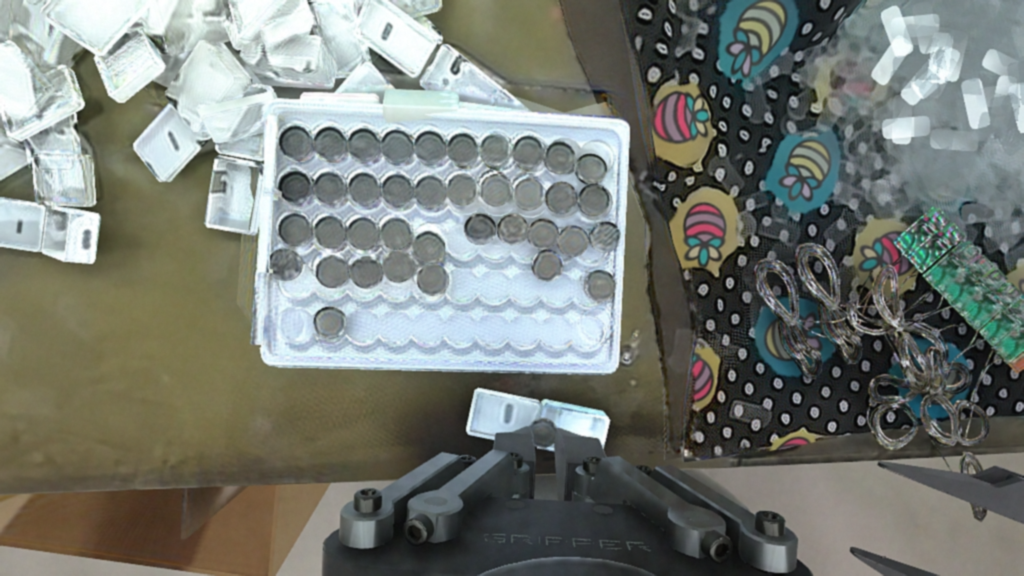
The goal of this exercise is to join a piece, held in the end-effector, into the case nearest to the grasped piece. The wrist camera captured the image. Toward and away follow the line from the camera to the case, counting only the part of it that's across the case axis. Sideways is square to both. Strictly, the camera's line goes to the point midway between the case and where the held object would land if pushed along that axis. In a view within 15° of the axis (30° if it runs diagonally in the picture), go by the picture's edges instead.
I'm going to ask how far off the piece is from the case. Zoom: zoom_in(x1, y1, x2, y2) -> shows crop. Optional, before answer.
zoom_in(420, 300, 670, 550)
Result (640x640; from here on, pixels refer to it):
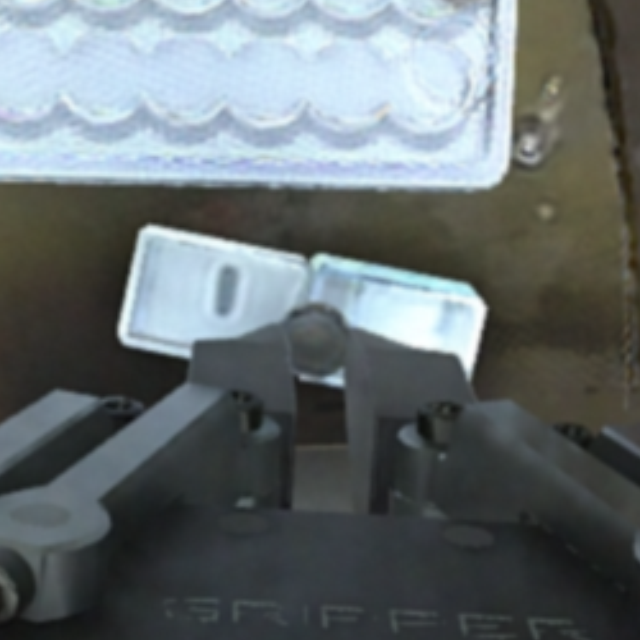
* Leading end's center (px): (313, 336)
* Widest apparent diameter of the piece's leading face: 76 px
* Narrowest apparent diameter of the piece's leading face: 74 px
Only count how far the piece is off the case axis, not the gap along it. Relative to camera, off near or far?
Near
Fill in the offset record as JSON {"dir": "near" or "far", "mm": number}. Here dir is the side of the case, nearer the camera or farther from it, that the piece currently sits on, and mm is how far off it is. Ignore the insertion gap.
{"dir": "near", "mm": 7}
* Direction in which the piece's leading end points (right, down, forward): [0.02, -0.08, 1.00]
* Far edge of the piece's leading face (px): (329, 369)
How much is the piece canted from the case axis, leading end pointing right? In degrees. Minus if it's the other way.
5.1
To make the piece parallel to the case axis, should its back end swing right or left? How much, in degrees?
Right, 5.1°
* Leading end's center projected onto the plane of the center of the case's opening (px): (310, 329)
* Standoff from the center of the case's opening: 4 mm
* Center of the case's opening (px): (390, 338)
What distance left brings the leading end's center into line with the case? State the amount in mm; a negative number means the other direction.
-10
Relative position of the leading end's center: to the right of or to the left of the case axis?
Left
